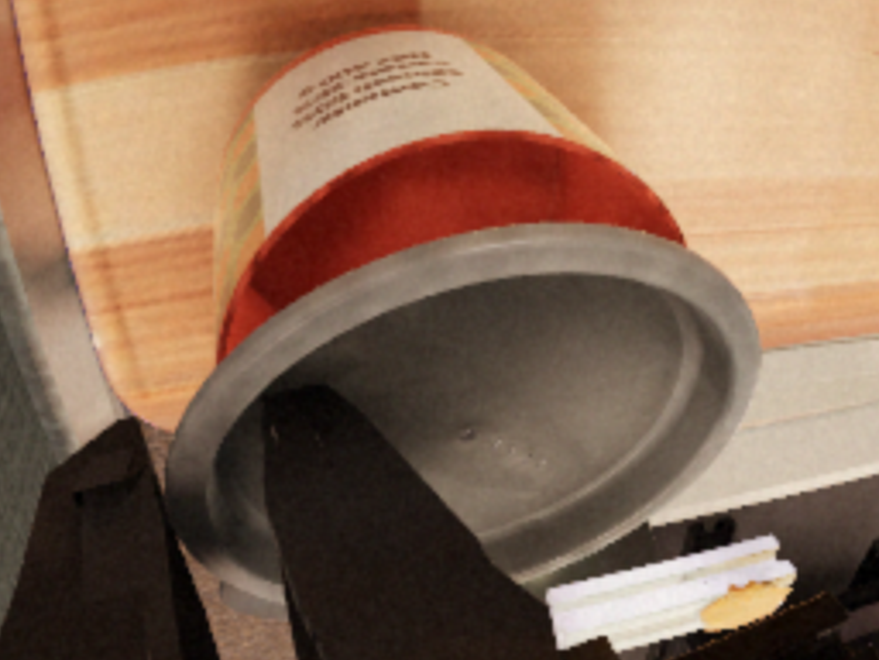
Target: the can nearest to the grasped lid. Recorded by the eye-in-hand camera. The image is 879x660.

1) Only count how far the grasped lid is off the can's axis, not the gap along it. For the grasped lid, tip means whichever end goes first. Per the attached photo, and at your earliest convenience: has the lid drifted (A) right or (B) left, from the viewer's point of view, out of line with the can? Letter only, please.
B
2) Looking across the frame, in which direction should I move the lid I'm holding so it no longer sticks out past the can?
To the right.
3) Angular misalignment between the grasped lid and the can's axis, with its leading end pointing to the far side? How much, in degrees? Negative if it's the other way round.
-13
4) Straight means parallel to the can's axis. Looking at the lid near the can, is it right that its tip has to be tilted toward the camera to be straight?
No
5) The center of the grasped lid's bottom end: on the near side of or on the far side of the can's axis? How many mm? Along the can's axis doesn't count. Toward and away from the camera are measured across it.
Near side, 3.6 mm
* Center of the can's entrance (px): [471, 369]
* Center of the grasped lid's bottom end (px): [465, 426]
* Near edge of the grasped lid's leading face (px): [387, 260]
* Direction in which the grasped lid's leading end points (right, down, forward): [-0.27, -0.80, 0.54]
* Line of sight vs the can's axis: 40°
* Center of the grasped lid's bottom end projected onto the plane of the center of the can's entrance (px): [438, 359]
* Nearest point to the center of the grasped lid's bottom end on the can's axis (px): [500, 436]
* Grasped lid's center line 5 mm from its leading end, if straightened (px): [476, 456]
